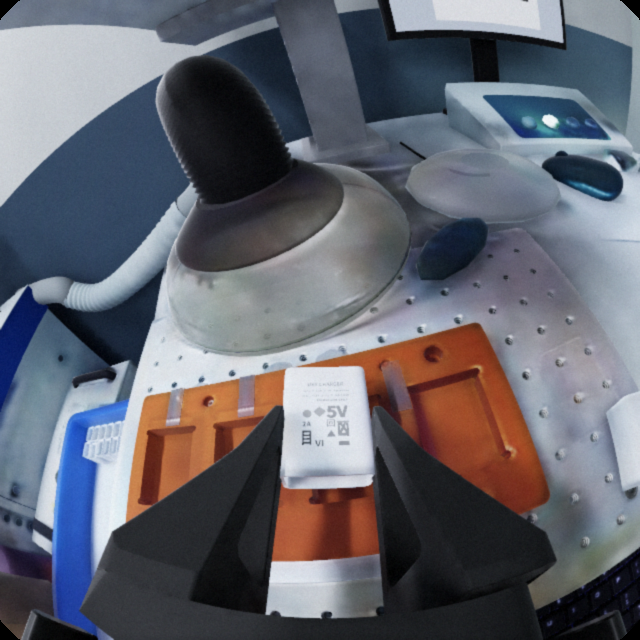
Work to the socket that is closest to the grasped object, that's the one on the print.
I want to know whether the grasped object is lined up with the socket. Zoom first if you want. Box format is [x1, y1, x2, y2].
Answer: [240, 300, 490, 550]
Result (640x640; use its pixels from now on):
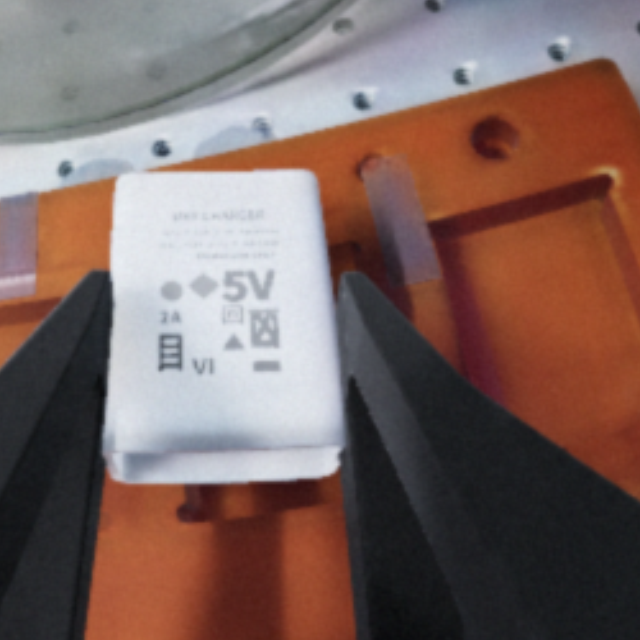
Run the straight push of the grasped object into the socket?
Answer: No. Tilt the grasped object's tail end 15° left and 2° down in the image, pivoting on its bottom. Turn it 4° counterclockwise, as seen from its tail end. Shift the grasped object 8.1 mm right and 3.9 mm down in the image. Then push it straight in.
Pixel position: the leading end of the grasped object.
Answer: [218, 352]
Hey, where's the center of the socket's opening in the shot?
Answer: [273, 379]
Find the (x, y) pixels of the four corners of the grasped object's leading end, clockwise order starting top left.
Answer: [126, 237], [303, 233], [326, 477], [119, 483]
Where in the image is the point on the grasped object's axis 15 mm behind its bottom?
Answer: [220, 318]
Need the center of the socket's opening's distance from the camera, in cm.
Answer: 13.7 cm
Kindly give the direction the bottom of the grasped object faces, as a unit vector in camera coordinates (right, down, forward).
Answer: [0.00, 0.68, 0.74]
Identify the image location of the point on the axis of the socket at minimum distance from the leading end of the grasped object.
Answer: [266, 369]
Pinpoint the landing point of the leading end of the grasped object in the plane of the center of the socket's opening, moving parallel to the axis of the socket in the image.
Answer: [227, 362]
